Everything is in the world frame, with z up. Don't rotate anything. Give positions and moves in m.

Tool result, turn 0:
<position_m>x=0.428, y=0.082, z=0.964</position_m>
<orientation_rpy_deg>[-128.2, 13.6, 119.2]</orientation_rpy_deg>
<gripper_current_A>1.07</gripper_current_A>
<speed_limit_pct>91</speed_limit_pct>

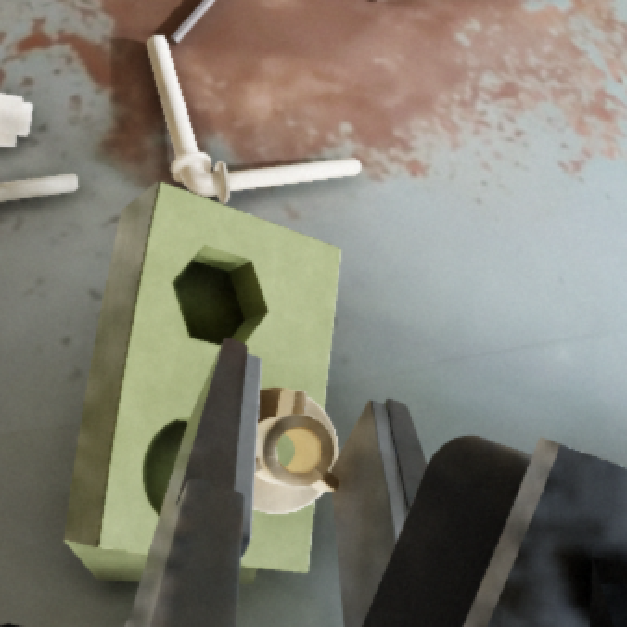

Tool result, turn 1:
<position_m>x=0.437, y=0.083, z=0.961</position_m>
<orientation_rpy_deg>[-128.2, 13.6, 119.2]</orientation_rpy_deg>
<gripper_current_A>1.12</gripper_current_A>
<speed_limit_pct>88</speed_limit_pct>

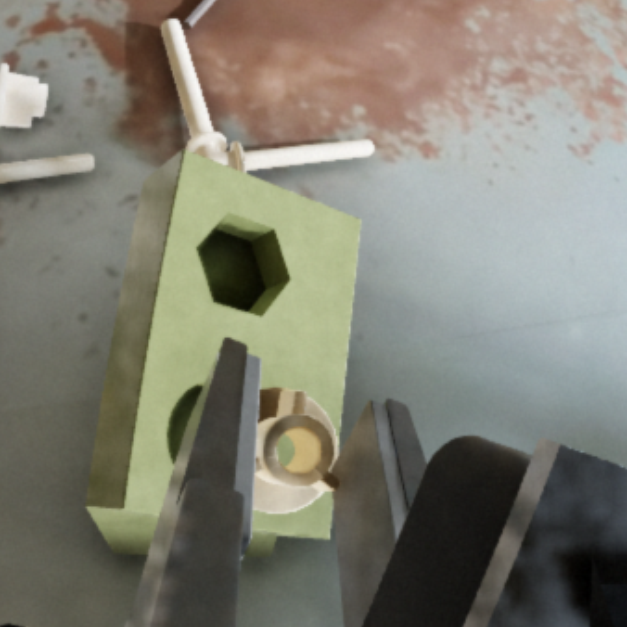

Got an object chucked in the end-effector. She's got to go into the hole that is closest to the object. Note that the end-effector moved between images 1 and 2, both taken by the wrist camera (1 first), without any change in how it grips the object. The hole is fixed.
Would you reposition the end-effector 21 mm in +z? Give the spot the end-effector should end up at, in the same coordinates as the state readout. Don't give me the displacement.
x=0.437, y=0.083, z=0.982
